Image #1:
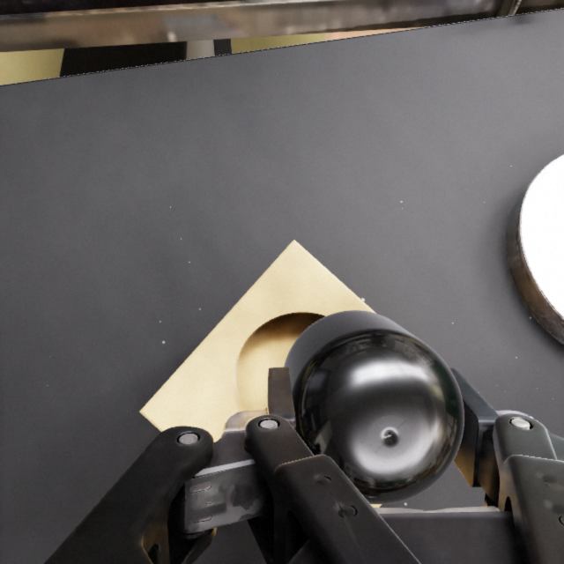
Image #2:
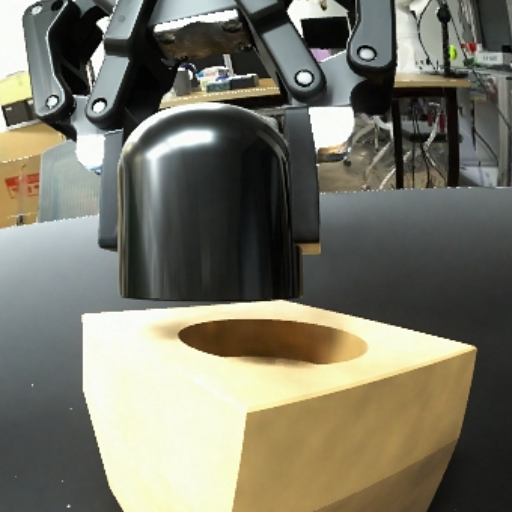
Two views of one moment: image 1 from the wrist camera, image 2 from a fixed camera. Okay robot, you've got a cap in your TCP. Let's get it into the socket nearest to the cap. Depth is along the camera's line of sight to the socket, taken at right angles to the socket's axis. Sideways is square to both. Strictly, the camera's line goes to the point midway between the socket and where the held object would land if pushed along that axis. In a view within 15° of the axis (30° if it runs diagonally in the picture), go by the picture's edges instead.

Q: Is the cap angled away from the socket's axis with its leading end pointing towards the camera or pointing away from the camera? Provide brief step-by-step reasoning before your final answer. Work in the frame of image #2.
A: If it were straight, the cap would be seen about 82° from end-on
It's seen about 87° from end-on
Its back end leans 87 - 82 = 5° away from the camera, so its leading end points towards the camera
So: towards
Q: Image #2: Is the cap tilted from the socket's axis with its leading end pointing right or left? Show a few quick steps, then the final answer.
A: Leading end at (210, 295)
50 mm back along its center line: (202, 122)
If it were straight, that would be at (207, 118)
The difference has a component of 5.7 px left
At about 3.43 px/mm, that's 5.7 / 3.43 = 1.7 mm
Its back end leans asin(1.7 / 50) = 2° that way, so its leading end points right
So: right
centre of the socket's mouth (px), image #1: (302, 382)
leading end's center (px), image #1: (353, 381)
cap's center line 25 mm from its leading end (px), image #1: (368, 403)
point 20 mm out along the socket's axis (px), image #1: (304, 394)
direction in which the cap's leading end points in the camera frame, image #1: [-0.03, -0.07, 1.00]
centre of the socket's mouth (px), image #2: (273, 337)
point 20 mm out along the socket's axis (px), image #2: (277, 265)
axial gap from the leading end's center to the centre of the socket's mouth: 10.9 mm
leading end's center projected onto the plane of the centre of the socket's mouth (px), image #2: (209, 333)
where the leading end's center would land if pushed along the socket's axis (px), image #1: (350, 375)
